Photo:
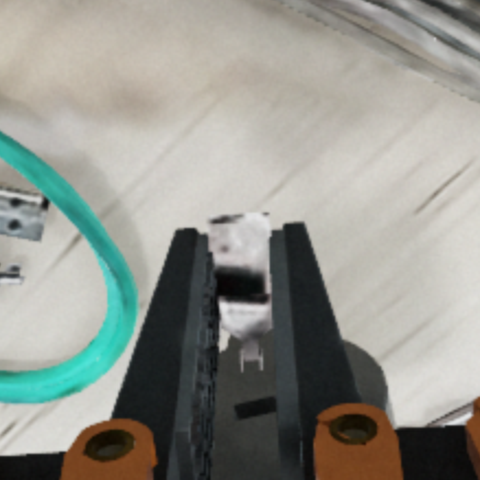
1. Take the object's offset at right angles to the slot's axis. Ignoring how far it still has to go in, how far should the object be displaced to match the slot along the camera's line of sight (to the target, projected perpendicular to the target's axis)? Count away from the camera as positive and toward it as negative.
-2 mm

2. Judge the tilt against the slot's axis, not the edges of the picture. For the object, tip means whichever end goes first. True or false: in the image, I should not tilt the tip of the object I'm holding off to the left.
True
